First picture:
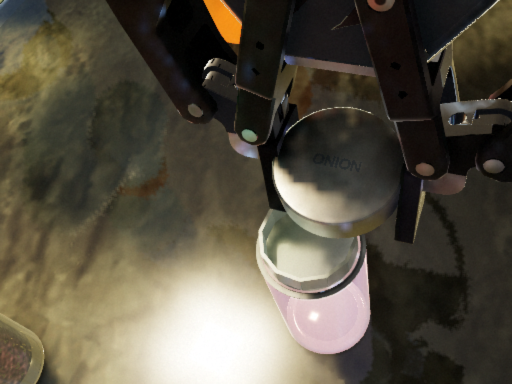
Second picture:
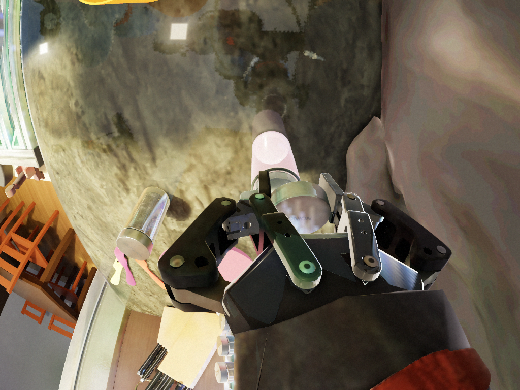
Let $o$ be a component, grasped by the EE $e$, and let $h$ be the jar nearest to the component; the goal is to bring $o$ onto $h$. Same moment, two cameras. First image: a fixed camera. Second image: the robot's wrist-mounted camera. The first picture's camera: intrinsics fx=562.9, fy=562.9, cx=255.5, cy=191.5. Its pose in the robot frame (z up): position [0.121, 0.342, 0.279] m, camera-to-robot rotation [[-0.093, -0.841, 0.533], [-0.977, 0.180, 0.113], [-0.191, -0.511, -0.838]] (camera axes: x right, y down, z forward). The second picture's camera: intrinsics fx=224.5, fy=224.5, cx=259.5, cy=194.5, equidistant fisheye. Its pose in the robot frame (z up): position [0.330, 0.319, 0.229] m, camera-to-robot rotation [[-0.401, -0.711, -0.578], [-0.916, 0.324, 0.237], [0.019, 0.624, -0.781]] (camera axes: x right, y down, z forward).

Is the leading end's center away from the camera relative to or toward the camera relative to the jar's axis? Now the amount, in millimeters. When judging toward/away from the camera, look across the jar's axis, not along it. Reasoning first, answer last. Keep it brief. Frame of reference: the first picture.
The first picture: leading end at [340, 179], jar at [307, 234]
The second picture: leading end at [296, 204], jar at [277, 197]
Let g be the gap along the axis, d the offset away from the first picture's camera, and s the offset to the right in the first picture
s ≈ 15.3 mm
In the first picture it looks 15.8 mm out along the axis: 0.46 g + 0.89 d - 0.07 s = 15.8
In the second picture it looks 6.5 mm out along the axis: 0.64 g - 0.74 d - 0.21 s = 6.5
Solving: g = 23.2 mm, d = 7.0 mm
Answer: away, 7.0 mm
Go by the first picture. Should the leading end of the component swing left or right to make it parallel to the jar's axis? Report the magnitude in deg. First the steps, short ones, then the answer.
Leading end at [340, 179]
10 mm back along its center line: [337, 166]
If it were straight, that would be at [338, 163]
The difference has a component of 1.3 px left
At about 3.06 px/mm, that's 1.3 / 3.06 = 0.4 mm
Its back end leans asin(0.4 / 10) = 2° that way, so its leading end points right
Answer: left, 2°
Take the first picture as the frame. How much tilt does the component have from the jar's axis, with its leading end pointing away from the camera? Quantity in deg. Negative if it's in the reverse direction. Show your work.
If it were straight, the component would be seen about 32° from end-on
It's seen about 26° from end-on
Its back end leans 32 - 26 = 6° toward the camera, so its leading end points away from the camera
Answer: 6
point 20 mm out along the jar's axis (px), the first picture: [300, 209]
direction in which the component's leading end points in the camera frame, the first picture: [0.22, 0.41, 0.88]
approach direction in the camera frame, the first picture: [0.19, 0.51, 0.84]
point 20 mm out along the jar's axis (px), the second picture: [279, 214]
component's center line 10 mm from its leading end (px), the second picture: [298, 215]
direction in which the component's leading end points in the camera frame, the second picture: [-0.02, -0.71, 0.70]
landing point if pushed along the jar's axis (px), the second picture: [292, 184]
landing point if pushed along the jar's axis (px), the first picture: [344, 211]
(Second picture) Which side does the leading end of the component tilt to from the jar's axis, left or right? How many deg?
right, 1°
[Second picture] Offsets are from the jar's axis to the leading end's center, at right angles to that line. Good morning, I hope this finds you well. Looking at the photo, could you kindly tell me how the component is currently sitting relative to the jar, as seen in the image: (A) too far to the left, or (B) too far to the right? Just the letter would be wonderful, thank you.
B
